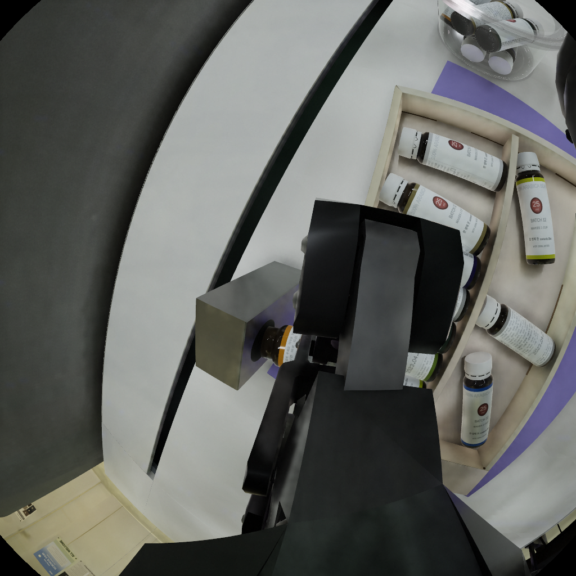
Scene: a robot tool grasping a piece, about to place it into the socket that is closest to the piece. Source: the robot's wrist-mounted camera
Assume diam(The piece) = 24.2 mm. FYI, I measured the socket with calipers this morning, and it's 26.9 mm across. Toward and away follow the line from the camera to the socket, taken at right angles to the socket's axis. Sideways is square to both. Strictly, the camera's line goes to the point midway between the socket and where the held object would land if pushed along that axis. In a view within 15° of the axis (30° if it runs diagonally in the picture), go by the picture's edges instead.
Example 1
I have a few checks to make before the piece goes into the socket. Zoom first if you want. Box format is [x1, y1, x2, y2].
[230, 300, 330, 400]
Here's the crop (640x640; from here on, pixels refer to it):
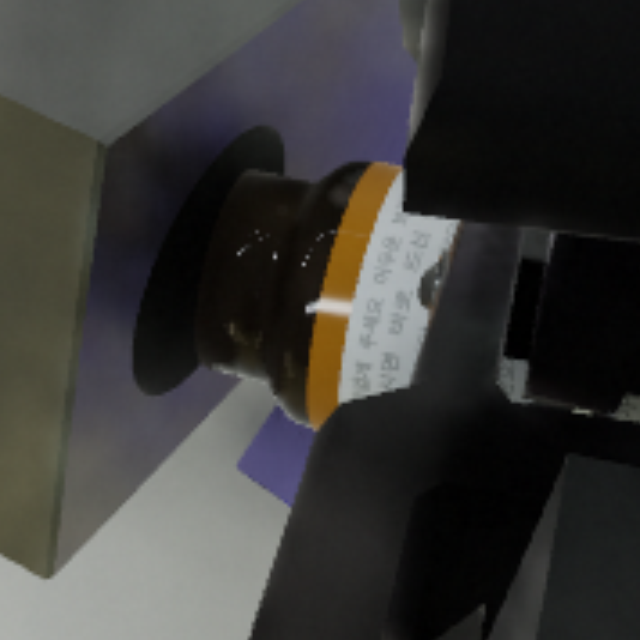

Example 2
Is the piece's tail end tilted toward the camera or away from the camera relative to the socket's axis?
away

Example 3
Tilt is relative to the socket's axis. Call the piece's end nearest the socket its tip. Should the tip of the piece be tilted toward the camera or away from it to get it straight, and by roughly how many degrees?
Away from the camera, 3°

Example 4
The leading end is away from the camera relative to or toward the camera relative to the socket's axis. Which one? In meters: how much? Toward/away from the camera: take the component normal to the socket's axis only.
toward, 0.0026 m

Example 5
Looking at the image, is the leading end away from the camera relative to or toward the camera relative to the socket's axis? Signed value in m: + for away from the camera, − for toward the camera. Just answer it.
-0.0026

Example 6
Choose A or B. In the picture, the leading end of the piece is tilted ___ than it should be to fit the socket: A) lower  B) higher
A

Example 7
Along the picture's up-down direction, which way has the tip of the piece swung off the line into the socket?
Downward

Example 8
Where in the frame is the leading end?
[231, 269]

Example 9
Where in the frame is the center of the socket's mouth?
[212, 262]

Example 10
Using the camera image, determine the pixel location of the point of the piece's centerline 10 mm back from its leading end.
[339, 294]

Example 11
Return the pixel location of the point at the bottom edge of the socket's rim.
[149, 395]

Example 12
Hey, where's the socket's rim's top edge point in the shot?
[274, 128]

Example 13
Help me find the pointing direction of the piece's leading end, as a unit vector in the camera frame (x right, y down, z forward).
[-0.96, -0.17, 0.22]

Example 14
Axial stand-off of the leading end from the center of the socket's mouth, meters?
0.0028 m

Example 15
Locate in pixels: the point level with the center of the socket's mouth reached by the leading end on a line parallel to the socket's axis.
[204, 256]

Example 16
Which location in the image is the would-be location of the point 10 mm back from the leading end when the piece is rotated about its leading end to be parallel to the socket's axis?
[331, 314]

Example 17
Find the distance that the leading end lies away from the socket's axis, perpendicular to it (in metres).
0.0026 m
